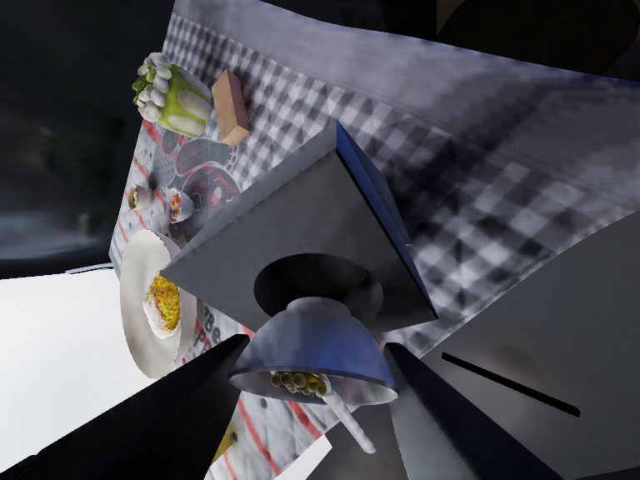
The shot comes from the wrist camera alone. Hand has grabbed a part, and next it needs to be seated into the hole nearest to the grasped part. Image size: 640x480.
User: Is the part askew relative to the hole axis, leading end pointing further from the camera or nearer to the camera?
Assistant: nearer

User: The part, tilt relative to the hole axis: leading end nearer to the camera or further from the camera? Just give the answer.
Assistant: nearer

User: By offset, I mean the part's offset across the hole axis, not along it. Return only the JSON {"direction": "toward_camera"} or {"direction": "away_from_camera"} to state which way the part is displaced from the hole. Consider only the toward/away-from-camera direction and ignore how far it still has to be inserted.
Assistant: {"direction": "away_from_camera"}

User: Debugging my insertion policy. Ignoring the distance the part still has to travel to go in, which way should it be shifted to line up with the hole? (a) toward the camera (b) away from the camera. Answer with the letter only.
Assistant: a

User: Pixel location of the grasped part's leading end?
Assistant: (318, 313)

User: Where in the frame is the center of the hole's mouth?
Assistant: (317, 300)

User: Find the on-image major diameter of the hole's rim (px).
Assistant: 130

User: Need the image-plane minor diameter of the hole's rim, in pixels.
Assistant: 78

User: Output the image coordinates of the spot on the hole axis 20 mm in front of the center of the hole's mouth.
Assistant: (311, 370)

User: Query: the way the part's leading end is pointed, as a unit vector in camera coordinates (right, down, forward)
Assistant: [0.07, -0.69, 0.72]

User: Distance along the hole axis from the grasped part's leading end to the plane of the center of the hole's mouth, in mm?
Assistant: 3 mm

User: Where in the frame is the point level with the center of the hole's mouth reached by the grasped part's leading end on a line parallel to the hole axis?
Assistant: (318, 305)

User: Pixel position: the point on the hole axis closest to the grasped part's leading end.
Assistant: (316, 309)
